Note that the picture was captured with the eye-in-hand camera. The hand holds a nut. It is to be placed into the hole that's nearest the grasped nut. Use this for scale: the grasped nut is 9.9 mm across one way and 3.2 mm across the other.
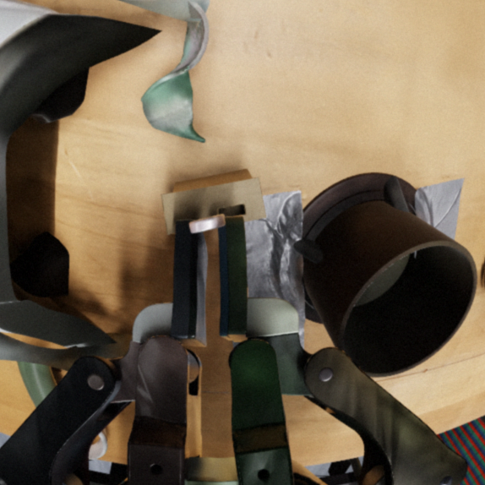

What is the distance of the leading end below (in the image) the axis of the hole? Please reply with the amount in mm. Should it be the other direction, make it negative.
+3.1
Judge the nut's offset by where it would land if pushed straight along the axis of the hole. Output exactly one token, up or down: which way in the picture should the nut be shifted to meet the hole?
up
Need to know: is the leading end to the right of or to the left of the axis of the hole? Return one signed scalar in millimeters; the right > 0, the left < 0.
-6.7
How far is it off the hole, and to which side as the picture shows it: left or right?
6.7 mm to the left
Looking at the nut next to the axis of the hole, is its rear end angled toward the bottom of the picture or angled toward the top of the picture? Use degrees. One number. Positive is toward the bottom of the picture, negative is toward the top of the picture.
0
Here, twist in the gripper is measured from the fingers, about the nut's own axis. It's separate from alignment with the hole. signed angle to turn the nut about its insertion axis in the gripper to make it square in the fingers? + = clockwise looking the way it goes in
+10°
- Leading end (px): [211, 221]
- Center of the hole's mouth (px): [231, 211]
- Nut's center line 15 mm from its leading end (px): [208, 223]
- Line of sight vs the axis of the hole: 0°
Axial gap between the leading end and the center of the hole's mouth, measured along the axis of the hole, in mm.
Can't tell exactly from nearly end-on: roughly 9 to 24 mm. A side view would settle it.
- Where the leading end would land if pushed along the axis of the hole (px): [214, 219]
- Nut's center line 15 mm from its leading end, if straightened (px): [208, 223]
